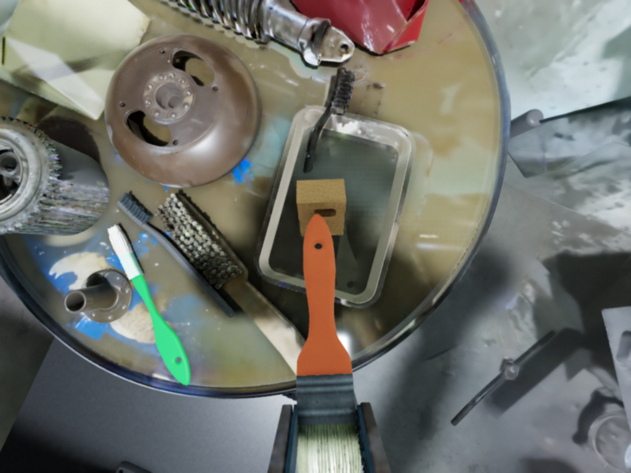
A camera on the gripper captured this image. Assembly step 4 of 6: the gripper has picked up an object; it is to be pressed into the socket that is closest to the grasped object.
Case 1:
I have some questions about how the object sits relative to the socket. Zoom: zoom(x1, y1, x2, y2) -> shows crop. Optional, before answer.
zoom(270, 180, 370, 280)
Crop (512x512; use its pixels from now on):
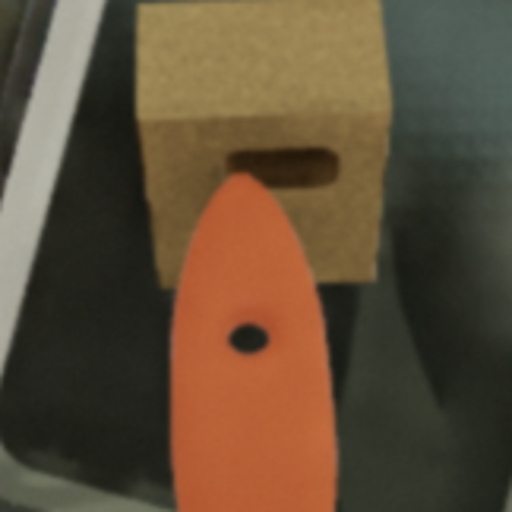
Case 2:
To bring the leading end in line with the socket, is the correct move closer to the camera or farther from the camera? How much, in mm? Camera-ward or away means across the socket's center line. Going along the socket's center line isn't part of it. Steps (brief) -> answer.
Leading end at (240, 179), socket at (280, 169)
Gap along the axis ≈ 1.4 mm
Pushed straight in, it lands at (240, 172)
Its miss has a component of 1.1 px farther from the camera
Scale that way ≈ 4.0 px/mm
Offset = 1.1 / 4.0 = 0.3 mm
So: closer, 0.3 mm
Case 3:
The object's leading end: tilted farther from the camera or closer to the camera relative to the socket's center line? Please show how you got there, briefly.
If it were straight, the object would be seen about 53° from end-on
It's seen about 63° from end-on
Its back end leans 63 - 53 = 10° farther from the camera, so its leading end points closer to the camera
So: closer
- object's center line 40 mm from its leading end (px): (253, 431)
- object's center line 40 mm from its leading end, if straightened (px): (248, 410)
